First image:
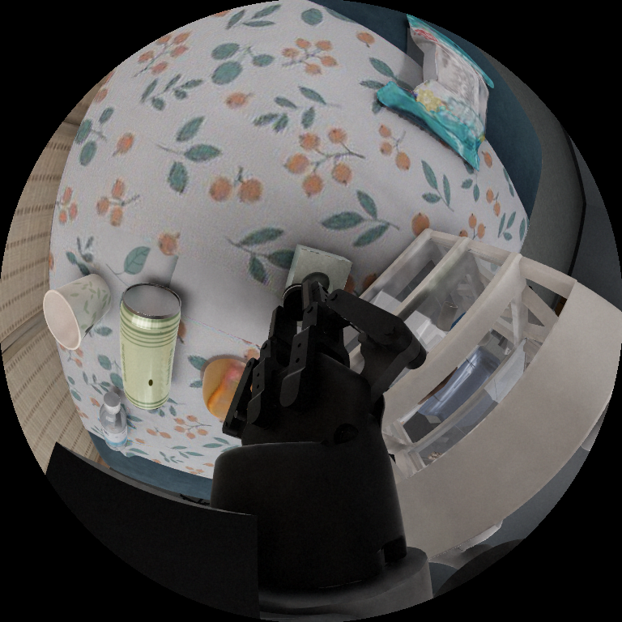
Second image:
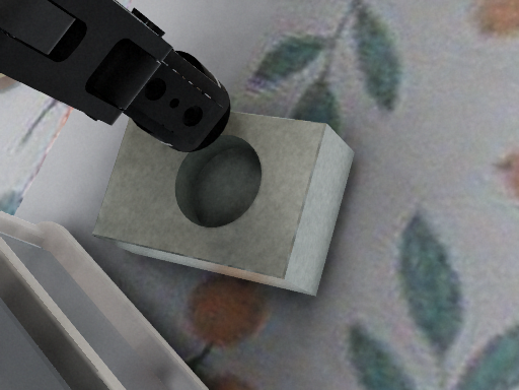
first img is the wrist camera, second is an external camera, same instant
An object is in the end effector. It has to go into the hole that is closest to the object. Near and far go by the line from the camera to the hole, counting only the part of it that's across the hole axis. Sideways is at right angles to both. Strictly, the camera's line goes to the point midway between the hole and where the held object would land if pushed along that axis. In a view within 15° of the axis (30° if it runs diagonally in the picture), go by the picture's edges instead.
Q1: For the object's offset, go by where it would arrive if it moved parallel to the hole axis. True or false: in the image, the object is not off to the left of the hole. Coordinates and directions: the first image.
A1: False
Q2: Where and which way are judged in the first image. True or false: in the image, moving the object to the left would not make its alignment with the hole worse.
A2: False
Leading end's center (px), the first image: x=297, y=297
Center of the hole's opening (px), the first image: x=316, y=288
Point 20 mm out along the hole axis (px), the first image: x=321, y=296
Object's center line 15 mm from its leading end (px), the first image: x=299, y=303
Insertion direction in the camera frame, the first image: [-0.19, -0.43, 0.88]
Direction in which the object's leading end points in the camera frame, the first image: [-0.19, -0.42, 0.89]
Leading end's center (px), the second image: x=195, y=115
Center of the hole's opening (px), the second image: x=217, y=180
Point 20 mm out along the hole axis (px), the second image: x=188, y=160
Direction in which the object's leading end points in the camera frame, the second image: [0.40, 0.29, 0.87]
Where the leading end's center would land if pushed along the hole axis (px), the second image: x=210, y=126
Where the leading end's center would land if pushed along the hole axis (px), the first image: x=295, y=292
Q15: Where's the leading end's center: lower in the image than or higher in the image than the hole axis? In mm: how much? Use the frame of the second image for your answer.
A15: Higher, 13 mm
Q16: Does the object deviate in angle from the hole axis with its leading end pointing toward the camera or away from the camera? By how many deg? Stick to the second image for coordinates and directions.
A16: Away, 0.5°
